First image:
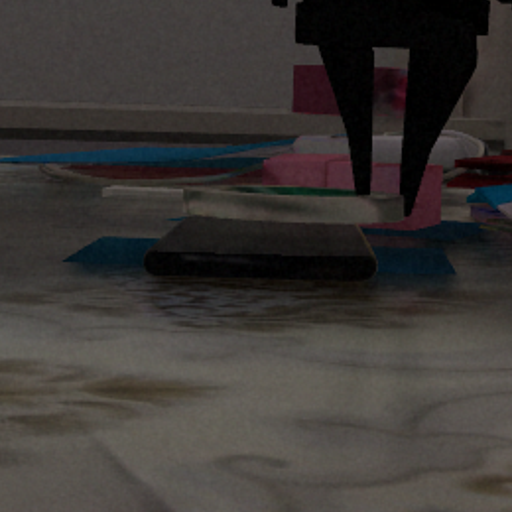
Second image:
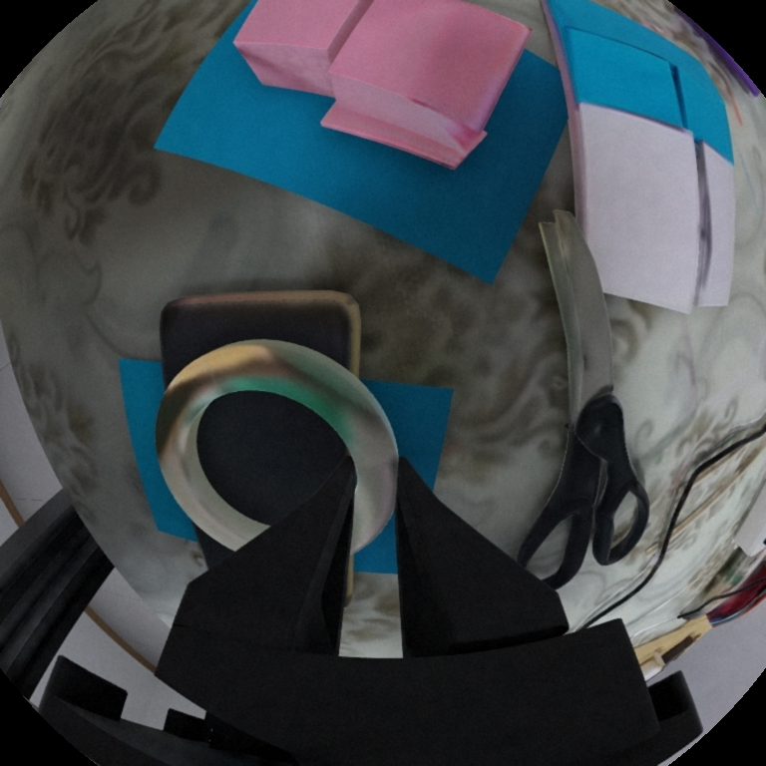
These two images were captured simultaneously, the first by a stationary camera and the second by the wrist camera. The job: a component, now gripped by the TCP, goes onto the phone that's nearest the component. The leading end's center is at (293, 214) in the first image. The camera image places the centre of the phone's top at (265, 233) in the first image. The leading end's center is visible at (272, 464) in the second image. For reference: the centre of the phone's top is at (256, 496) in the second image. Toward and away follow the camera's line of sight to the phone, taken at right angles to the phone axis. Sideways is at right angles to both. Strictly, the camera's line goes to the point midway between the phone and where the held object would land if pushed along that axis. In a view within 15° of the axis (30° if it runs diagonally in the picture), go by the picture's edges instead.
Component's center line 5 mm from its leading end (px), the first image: (293, 202)
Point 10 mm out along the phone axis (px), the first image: (266, 208)
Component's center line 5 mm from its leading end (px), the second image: (268, 471)
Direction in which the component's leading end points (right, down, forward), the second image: [-0.01, -0.30, 0.95]
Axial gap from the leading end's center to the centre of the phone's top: 6.2 mm
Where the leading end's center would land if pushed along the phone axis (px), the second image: (277, 455)
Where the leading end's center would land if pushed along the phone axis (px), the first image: (292, 229)
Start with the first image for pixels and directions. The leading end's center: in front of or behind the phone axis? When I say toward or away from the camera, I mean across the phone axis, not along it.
Behind
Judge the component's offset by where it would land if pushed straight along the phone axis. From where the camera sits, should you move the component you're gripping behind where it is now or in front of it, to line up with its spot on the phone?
In front
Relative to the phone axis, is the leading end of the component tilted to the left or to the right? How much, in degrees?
0 degrees
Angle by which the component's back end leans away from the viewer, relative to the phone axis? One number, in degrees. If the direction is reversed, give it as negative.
1
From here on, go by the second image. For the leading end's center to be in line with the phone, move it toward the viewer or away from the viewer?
Away
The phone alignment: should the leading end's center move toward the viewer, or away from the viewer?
Away
